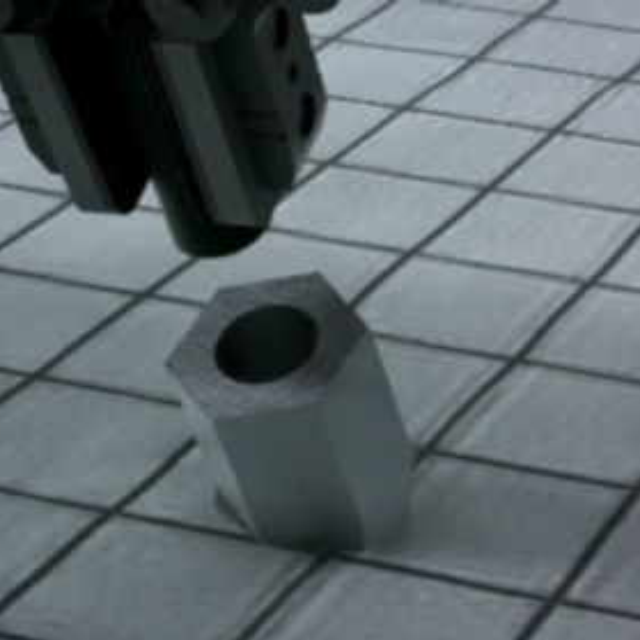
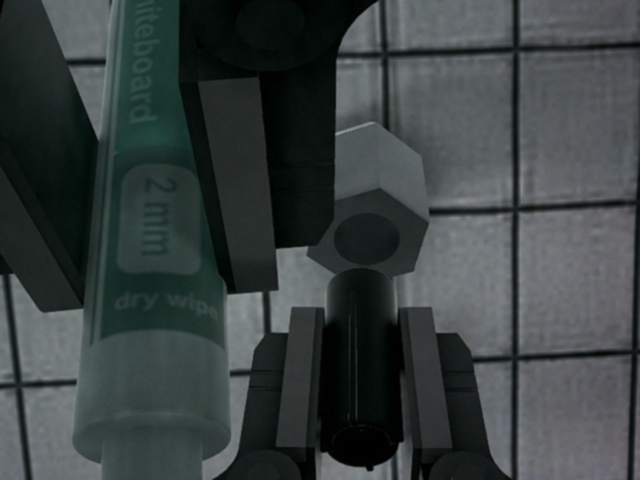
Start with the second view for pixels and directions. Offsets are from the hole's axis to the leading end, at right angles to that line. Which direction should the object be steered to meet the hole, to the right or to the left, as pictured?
It should be steered to the right.
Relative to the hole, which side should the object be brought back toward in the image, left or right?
Right
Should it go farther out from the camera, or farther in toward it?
Farther out from the camera, 3.2 mm.
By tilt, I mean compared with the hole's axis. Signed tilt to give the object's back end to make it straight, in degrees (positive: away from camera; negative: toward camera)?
+1.5°
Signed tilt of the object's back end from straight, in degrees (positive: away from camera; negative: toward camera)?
-1.5°
